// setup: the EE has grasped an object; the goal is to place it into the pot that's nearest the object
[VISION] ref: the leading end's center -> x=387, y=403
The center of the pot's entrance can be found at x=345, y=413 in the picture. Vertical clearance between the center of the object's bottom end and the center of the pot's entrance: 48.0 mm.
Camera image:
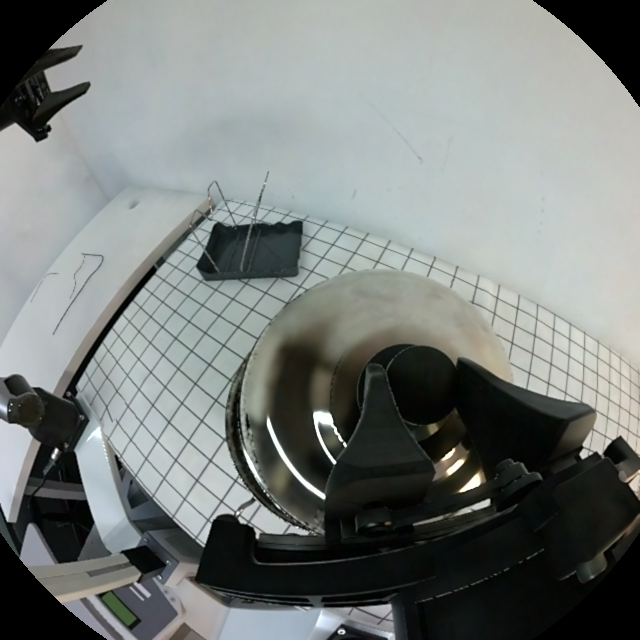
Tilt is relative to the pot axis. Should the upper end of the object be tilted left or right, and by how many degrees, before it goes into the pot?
Left, 4 degrees

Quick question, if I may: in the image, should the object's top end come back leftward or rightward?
It should come back 4° leftward.

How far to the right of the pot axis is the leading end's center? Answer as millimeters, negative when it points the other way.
30.0

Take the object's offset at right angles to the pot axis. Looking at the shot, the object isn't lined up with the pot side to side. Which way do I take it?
Left

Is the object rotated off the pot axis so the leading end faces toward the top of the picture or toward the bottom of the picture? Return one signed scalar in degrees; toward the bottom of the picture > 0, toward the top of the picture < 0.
-7

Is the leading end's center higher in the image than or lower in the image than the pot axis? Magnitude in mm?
2.8 mm lower
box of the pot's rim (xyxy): [227, 307, 461, 534]
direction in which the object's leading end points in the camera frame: [0.02, 0.39, 0.92]
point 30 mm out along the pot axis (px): x=345, y=406
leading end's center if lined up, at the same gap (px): x=345, y=401
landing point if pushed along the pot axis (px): x=378, y=414
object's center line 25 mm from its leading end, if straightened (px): x=393, y=394
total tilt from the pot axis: 8 deg
